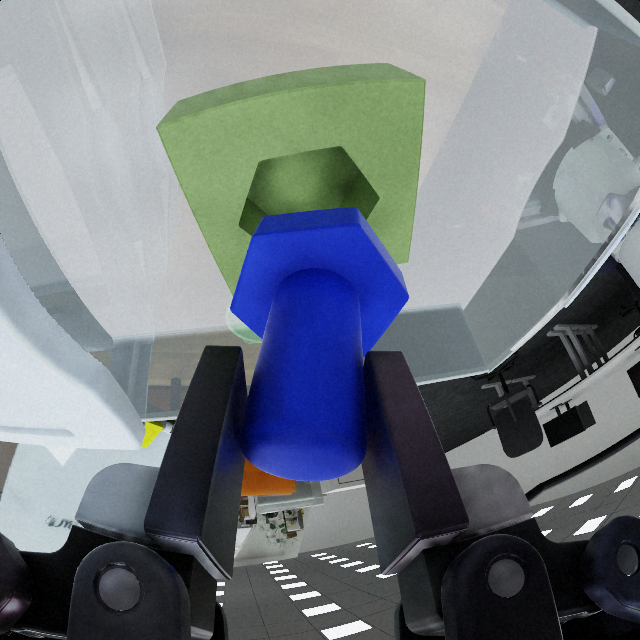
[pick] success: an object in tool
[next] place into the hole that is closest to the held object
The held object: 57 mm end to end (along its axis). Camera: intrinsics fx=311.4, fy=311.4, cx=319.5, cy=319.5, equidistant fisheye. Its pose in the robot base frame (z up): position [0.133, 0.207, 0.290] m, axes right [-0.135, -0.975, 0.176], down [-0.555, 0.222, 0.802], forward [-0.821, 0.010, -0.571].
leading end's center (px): (318, 278)
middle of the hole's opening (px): (309, 209)
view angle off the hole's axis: 35°
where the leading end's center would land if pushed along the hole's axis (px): (303, 215)
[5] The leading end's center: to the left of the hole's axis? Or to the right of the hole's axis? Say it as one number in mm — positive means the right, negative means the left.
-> -3
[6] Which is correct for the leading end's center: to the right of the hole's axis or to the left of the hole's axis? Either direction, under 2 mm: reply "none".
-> left
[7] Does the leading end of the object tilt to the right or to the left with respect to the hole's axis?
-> right
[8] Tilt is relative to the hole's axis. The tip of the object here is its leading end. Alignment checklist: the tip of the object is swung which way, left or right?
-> right
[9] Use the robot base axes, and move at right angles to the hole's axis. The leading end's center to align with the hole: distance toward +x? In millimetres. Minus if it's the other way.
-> 2
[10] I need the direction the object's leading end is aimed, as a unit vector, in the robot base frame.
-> [-0.27, -0.19, -0.94]
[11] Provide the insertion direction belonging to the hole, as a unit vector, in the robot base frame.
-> [0.00, 0.00, -1.00]
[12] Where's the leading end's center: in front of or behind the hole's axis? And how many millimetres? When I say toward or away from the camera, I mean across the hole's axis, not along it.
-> behind, 2 mm
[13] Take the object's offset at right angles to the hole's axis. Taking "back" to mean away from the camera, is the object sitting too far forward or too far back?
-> too far back
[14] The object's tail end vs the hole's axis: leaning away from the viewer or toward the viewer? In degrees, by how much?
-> toward, 16°
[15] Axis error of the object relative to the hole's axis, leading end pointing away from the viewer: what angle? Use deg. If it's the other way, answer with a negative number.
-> 16
